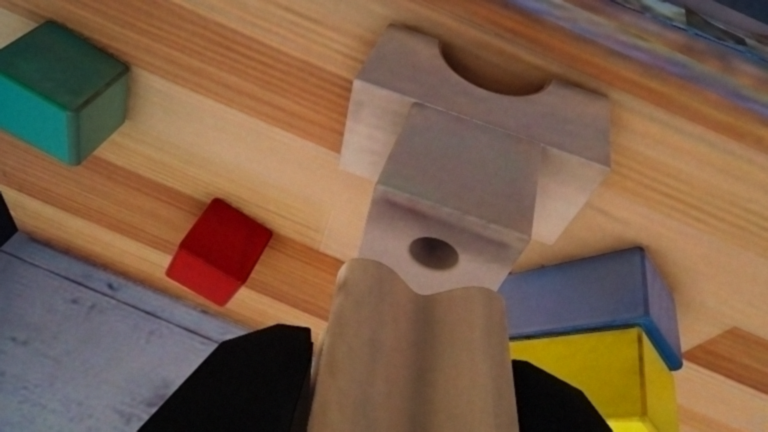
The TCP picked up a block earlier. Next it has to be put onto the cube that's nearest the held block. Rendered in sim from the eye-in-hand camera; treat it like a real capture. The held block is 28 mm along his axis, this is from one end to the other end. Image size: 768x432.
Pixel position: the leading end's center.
x=406, y=321

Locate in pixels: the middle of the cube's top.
x=432, y=258

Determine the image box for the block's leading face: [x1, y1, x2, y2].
[316, 251, 515, 375]

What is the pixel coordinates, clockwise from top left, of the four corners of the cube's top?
x=373, y=184, x=534, y=241, x=479, y=317, x=352, y=271

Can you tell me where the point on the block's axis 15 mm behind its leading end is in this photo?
x=400, y=419

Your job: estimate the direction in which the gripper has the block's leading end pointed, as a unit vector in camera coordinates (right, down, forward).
[0.09, -0.68, 0.72]

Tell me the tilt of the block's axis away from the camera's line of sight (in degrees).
55°

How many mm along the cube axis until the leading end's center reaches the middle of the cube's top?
23.7 mm

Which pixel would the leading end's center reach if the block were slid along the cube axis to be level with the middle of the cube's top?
x=440, y=211

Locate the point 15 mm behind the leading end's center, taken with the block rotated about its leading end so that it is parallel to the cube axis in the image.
x=376, y=418

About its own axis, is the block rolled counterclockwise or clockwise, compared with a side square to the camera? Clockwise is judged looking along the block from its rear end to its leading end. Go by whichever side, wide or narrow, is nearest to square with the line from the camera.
clockwise

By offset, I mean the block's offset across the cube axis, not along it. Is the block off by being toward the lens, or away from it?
Toward the lens, 13.9 mm.

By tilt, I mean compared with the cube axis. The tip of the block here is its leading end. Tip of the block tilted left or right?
Left

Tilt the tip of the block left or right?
Right

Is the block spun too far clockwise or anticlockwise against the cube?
clockwise

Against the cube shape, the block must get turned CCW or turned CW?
CCW

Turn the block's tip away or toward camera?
toward

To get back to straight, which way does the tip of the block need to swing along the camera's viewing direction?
Toward the camera
